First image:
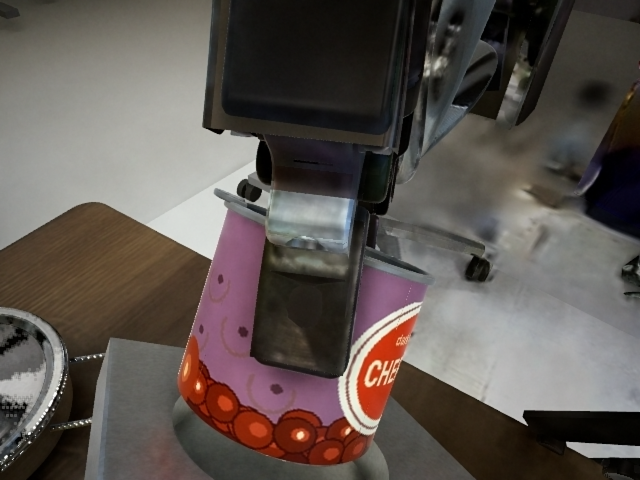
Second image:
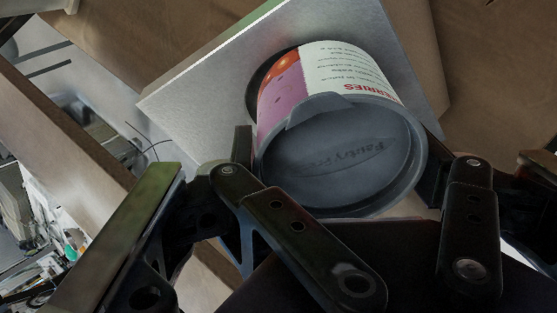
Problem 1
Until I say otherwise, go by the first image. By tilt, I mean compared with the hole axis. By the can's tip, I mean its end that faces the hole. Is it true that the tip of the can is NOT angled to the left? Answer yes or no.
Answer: no
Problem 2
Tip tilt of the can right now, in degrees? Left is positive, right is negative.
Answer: +2.4°
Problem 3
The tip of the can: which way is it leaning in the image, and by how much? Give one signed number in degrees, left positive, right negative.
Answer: 2.4°
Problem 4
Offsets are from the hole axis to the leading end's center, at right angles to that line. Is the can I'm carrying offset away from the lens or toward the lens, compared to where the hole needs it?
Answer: It's offset away from the lens.
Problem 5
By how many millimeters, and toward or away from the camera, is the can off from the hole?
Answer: 5.7 mm away from the camera.
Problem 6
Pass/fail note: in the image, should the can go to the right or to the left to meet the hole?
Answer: To the right
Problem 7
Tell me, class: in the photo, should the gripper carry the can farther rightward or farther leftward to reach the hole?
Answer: It should carry it farther rightward.
